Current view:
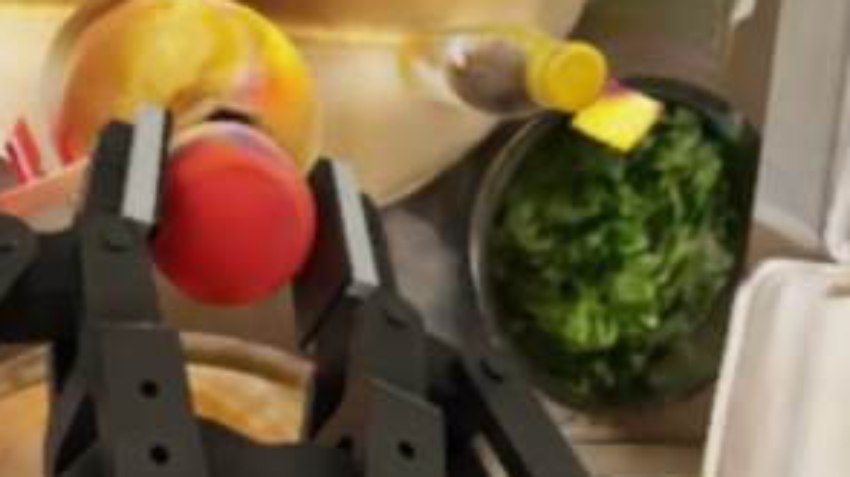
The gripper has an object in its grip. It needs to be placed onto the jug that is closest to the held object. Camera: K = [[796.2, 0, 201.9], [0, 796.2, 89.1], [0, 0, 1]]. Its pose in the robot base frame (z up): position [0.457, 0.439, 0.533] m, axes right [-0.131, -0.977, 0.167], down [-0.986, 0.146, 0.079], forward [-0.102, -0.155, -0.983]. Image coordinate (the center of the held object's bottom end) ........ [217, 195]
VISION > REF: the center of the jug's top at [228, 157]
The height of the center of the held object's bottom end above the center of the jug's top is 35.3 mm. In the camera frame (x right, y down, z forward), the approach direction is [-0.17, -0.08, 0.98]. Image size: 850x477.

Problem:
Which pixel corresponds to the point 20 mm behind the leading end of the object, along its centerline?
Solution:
[232, 227]
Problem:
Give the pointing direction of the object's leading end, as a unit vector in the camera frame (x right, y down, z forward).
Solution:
[-0.13, -0.20, 0.97]
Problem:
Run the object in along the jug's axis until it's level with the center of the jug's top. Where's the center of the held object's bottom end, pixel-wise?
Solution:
[193, 168]
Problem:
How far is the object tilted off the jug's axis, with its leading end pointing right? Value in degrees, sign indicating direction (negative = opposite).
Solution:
2
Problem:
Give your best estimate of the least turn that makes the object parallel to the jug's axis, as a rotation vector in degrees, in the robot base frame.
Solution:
[3, 6, 0]
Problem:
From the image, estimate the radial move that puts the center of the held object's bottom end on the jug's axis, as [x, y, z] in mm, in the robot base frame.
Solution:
[1.3, -10.1, 0.0]
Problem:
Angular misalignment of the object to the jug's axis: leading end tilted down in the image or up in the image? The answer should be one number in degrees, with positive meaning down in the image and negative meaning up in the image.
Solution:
-7
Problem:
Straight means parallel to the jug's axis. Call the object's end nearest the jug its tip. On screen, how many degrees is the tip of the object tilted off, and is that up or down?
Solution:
7°, up
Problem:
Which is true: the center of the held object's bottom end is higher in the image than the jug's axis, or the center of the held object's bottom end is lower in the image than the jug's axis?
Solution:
Lower
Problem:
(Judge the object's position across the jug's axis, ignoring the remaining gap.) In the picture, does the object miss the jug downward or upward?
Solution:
It misses downward in the picture.
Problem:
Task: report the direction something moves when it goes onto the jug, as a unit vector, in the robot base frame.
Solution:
[0.00, 0.00, -1.00]
